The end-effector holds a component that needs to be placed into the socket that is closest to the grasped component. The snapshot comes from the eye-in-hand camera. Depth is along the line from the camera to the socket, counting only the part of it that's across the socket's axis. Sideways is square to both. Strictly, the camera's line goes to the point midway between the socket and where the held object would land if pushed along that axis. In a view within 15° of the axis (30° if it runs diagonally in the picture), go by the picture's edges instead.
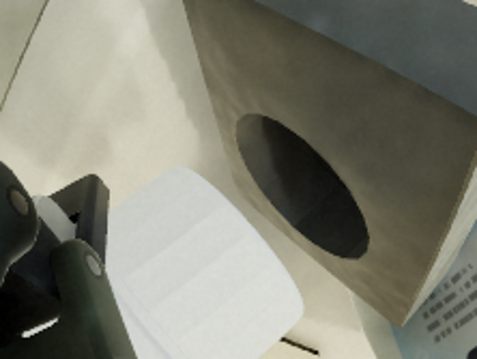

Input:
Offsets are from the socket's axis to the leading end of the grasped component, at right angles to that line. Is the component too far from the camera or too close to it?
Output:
Too close to the camera, by 4.8 mm.
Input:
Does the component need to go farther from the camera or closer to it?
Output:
Farther from the camera, by 4.8 mm.
